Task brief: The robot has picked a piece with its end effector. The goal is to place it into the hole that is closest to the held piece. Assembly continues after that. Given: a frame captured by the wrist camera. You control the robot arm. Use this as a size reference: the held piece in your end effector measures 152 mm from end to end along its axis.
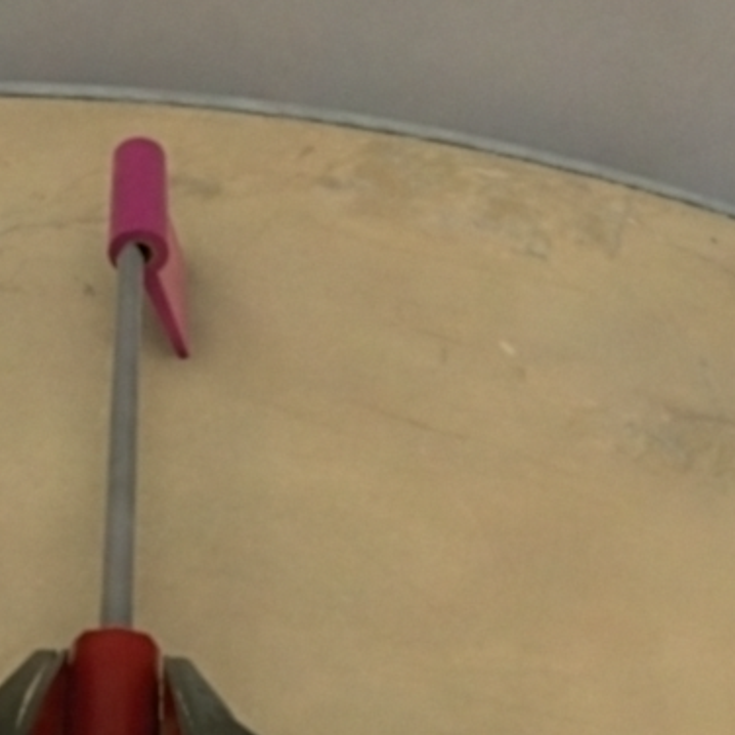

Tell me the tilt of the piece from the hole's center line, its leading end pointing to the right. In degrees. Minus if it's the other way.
+1
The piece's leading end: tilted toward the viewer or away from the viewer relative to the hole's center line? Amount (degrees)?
0°
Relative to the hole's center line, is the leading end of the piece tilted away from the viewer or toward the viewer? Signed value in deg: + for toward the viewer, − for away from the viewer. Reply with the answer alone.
0
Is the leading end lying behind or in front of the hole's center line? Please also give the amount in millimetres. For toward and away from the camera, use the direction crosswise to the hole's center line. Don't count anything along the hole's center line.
in front, 4.1 mm
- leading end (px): [130, 245]
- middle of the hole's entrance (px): [138, 253]
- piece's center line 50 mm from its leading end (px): [125, 375]
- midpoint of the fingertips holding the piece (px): [114, 647]
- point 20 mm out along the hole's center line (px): [138, 300]
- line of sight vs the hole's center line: 37°
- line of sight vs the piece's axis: 37°
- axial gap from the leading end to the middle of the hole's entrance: 1.4 mm
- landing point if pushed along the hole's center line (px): [130, 242]
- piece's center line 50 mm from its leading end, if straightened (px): [128, 374]
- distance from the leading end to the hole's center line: 4.6 mm
